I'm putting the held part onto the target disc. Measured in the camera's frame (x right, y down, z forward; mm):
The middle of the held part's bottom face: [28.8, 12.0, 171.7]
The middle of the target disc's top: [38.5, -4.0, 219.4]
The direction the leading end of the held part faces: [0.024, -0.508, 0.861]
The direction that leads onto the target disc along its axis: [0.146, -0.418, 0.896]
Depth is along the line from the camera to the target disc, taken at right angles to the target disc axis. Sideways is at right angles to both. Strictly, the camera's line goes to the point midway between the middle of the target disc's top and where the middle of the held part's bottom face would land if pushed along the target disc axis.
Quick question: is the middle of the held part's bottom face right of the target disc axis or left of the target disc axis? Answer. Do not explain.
left
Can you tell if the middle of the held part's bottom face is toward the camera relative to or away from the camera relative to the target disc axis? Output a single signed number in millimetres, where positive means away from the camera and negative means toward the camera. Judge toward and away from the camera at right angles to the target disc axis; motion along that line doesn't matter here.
-6
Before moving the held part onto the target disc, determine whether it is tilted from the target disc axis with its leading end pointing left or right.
left
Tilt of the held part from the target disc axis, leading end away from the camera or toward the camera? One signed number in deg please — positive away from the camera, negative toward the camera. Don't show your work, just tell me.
-6
